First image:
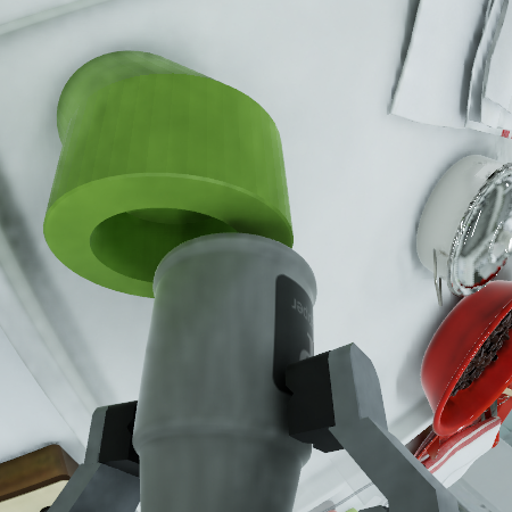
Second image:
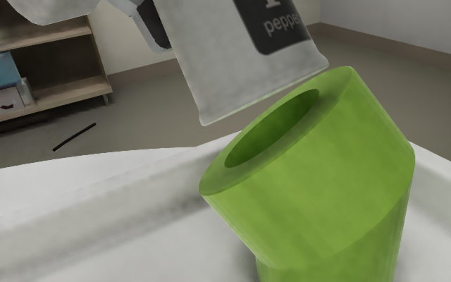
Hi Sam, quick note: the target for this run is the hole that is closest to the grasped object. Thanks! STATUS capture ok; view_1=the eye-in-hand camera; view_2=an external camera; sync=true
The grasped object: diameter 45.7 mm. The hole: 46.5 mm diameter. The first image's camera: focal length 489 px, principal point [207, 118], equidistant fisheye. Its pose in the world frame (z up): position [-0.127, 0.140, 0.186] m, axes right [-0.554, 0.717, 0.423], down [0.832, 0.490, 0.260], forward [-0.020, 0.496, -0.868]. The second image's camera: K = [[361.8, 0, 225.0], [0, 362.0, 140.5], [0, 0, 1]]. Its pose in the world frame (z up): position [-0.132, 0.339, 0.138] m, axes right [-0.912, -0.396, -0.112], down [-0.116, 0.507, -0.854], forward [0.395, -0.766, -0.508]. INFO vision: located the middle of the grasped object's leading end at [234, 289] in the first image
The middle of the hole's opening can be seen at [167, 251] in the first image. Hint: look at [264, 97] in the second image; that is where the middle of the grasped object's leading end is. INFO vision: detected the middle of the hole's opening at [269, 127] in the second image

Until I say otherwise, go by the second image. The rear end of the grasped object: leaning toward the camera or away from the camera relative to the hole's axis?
away
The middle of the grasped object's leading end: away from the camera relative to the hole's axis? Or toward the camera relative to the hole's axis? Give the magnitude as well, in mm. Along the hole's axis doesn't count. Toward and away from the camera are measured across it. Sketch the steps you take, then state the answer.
The second image: leading end at [264, 97], hole at [269, 127]
The first image: leading end at [234, 289], hole at [167, 251]
Let g be the gap along the axis, d the offset away from the second image's camera, and s the offset to the right in the second image
s ≈ 5.4 mm
In the second image it looks 8.8 mm out along the axis: 0.98 g + 0.21 d = 8.8
In the first image it looks 19.5 mm across the axis (right is positive): -0.99 d + 0.13 s = 19.5
Solving: g = 13.0 mm, d = -19.0 mm
=> toward, 19.0 mm
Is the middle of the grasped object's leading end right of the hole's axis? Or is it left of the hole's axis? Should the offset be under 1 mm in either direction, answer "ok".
right
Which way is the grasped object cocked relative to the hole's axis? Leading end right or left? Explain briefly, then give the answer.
Leading end at [264, 97]
30 mm back along its center line: [226, 15]
If it were straight, that would be at [206, 25]
The difference has a component of 22.8 px right
At about 3.13 px/mm, that's 22.8 / 3.13 = 7.3 mm
Its rear end leans asin(7.3 / 30) = 14° that way, so its leading end points left
=> left
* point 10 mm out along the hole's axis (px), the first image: [165, 281]
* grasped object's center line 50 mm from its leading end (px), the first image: [221, 455]
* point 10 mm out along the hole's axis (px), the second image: [253, 108]
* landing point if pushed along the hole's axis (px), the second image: [288, 127]
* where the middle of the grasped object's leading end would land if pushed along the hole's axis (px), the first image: [233, 249]
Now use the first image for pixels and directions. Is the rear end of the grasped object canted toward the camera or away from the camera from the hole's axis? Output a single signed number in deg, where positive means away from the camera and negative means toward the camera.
-16
